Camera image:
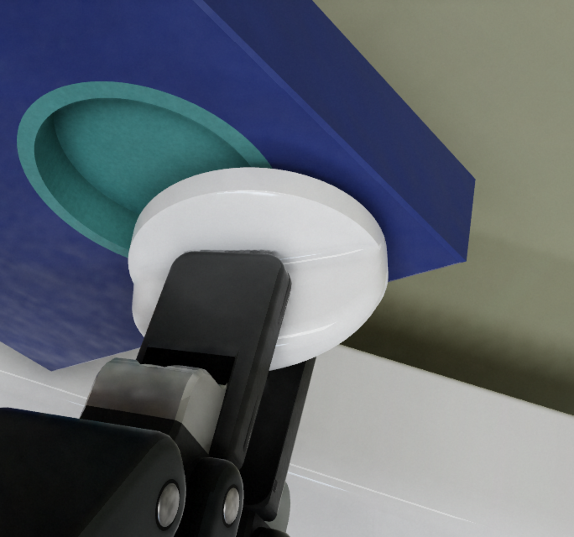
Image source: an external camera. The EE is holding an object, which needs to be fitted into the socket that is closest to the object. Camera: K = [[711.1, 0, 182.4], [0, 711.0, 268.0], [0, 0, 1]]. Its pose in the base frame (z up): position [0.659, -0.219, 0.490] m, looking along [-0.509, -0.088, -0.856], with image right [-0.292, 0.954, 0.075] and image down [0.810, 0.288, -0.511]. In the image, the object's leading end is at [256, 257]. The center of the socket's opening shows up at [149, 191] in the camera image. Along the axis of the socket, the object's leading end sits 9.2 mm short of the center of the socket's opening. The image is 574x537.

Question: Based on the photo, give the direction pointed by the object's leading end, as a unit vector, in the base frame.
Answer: [-0.98, -0.15, -0.10]
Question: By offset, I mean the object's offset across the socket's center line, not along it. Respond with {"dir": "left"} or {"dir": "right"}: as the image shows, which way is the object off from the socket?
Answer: {"dir": "right"}
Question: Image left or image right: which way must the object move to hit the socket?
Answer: Image left
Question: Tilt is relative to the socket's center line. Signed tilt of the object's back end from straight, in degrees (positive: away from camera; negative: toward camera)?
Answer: -6°
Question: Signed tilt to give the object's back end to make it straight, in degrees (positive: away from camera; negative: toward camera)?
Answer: +6°
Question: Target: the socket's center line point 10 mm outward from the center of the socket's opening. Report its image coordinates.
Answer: [133, 228]
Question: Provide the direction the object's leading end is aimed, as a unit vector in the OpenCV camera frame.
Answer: [0.13, -0.79, 0.60]
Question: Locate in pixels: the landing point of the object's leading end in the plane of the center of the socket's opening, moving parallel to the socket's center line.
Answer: [267, 222]
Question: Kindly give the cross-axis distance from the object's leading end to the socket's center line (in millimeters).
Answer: 25.8
